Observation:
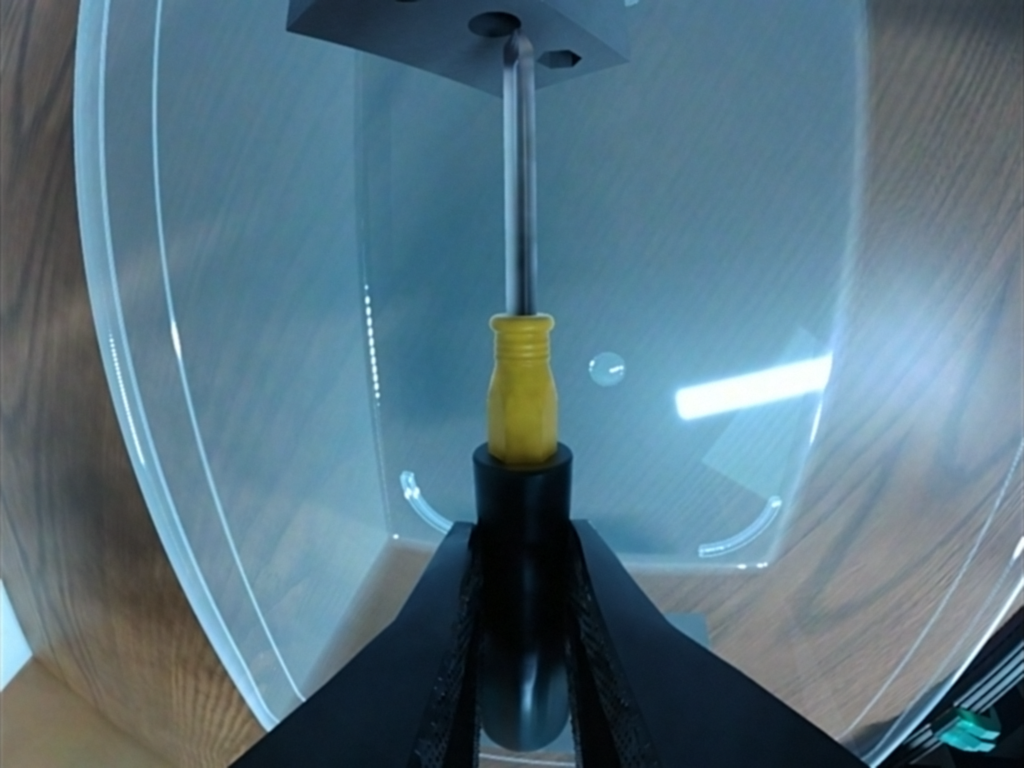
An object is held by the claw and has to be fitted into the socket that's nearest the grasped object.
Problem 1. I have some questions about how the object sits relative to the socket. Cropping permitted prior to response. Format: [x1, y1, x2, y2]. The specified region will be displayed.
[390, 0, 640, 250]
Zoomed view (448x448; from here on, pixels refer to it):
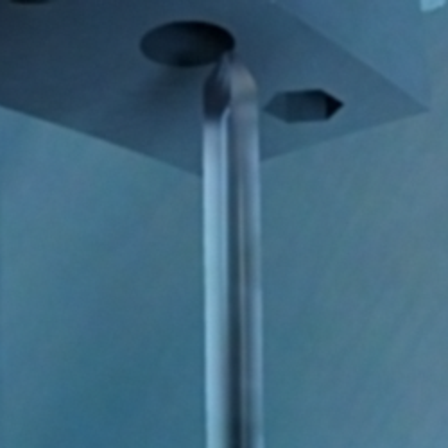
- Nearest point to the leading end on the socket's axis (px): (187, 70)
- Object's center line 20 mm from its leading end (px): (232, 250)
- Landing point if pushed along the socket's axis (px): (228, 26)
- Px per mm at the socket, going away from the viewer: 5.1
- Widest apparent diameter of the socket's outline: 96 px
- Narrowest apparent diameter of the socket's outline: 46 px
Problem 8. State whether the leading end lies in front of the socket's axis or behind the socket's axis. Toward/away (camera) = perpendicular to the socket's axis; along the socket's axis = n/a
In front
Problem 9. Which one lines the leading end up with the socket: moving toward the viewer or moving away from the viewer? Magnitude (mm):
3 mm away
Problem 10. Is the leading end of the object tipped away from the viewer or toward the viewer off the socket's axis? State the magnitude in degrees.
5° toward
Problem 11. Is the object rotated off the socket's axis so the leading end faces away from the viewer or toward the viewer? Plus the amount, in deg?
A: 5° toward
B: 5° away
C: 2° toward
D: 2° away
A
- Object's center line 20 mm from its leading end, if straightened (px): (236, 244)
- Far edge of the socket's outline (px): (189, 67)
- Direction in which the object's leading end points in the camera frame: [-0.01, -0.97, -0.23]
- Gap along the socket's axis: 3 mm
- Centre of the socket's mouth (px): (187, 45)
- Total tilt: 5°
